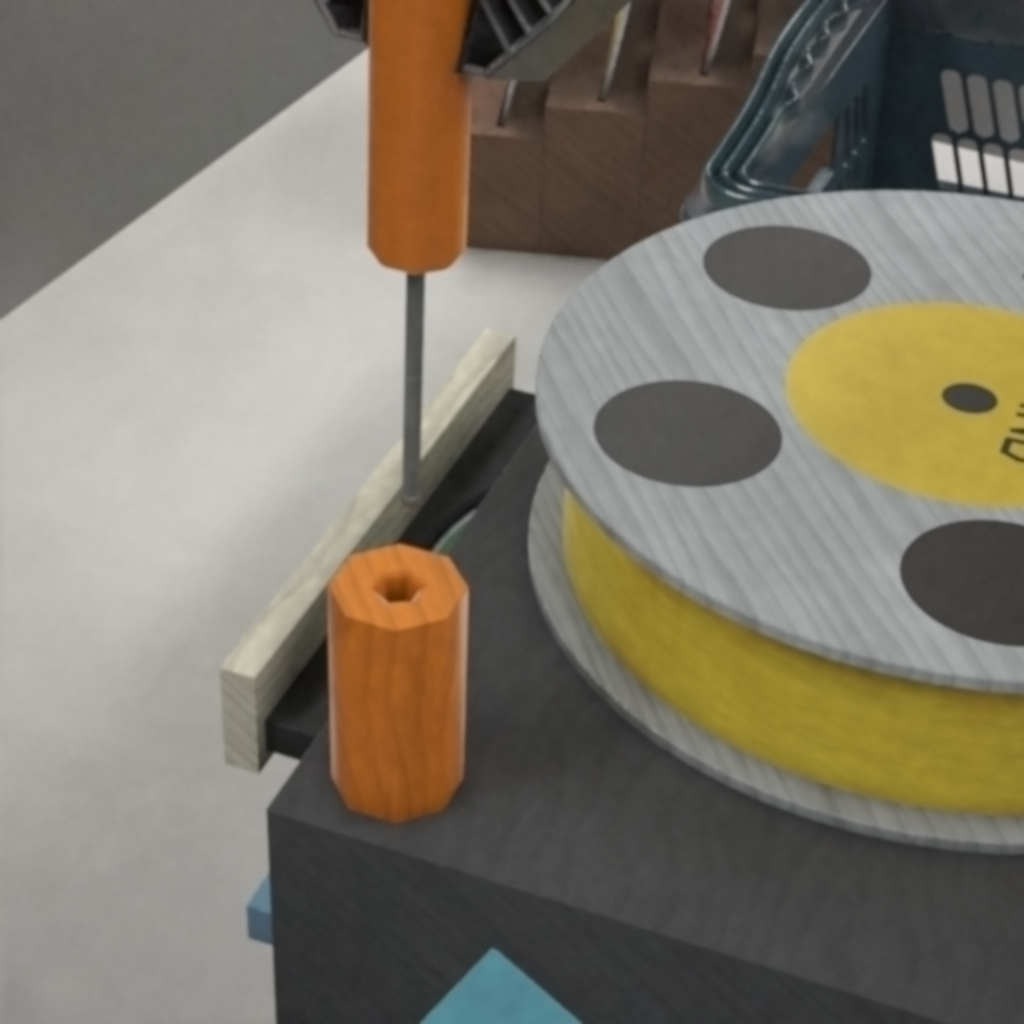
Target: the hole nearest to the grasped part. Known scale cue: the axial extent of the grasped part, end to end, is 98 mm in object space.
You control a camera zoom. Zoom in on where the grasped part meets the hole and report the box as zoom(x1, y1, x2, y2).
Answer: zoom(270, 300, 630, 660)
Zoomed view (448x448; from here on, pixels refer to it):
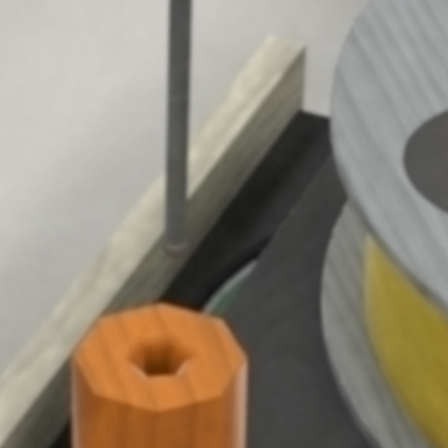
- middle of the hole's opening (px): (159, 355)
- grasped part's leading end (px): (174, 256)
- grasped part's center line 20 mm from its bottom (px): (177, 131)
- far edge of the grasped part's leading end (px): (174, 248)
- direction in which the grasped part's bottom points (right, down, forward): [-0.05, 0.81, 0.59]
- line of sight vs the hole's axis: 52 deg
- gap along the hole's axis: 14.6 mm
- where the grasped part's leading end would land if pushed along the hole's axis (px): (174, 342)
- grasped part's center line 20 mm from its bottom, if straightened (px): (175, 132)
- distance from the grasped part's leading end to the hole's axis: 3.6 mm
